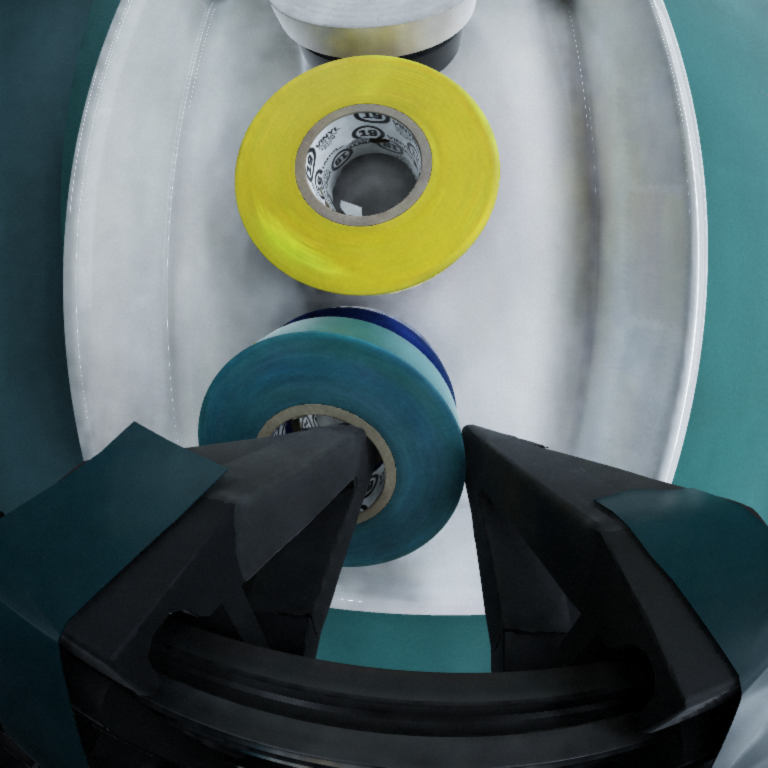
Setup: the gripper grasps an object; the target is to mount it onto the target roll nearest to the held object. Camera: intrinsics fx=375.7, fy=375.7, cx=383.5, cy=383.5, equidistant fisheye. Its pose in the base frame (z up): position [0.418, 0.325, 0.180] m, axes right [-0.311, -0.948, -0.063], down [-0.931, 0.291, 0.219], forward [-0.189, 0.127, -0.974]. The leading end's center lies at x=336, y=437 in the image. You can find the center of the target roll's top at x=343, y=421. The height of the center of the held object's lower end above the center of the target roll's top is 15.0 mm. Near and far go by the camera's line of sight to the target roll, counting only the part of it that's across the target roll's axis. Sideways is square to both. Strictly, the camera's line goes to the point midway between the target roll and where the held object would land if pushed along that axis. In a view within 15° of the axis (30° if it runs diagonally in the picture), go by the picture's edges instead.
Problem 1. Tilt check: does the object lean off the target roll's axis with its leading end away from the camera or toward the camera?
Toward

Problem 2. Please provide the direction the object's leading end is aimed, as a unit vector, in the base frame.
[0.12, -0.07, -0.99]

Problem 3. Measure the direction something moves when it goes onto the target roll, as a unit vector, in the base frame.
[0.00, 0.00, -1.00]

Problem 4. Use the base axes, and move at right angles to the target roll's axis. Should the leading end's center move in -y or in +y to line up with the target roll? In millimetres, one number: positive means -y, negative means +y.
-0.3

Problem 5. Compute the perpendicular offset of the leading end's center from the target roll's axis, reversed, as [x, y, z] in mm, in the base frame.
[0.2, 0.3, 0.0]

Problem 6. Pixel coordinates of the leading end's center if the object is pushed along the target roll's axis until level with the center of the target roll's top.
x=344, y=421
